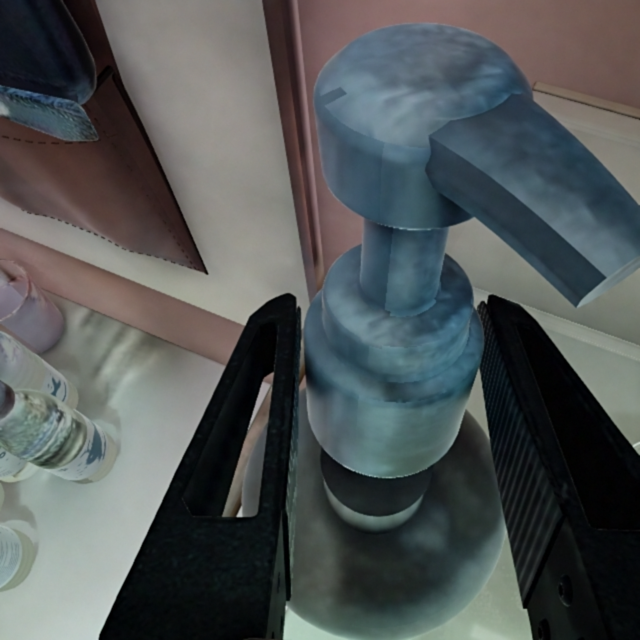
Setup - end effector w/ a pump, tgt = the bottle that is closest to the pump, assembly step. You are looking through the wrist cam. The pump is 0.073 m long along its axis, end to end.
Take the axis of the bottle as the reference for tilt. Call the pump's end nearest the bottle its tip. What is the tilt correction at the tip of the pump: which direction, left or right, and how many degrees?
Right, 2°

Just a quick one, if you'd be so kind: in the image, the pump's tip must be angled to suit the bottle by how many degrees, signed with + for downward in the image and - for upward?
-14°

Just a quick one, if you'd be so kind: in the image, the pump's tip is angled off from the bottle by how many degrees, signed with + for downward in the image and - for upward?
+14°

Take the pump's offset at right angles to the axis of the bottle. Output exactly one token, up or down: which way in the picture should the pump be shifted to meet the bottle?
down

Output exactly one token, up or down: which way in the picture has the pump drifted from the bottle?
up
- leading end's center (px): (383, 408)
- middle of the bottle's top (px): (376, 458)
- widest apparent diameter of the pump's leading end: 152 px
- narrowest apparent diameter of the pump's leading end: 131 px
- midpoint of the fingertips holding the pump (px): (391, 322)
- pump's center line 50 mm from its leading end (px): (407, 216)
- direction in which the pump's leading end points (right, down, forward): [0.02, 0.62, 0.78]
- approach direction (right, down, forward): [0.06, 0.42, 0.91]

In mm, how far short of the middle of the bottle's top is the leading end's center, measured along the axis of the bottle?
Unclear from nearly end-on: probably 5 to 20 mm. A side view would settle it.
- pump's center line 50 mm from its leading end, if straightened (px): (396, 291)
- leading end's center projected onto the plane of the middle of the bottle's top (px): (381, 425)
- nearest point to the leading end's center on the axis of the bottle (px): (378, 443)
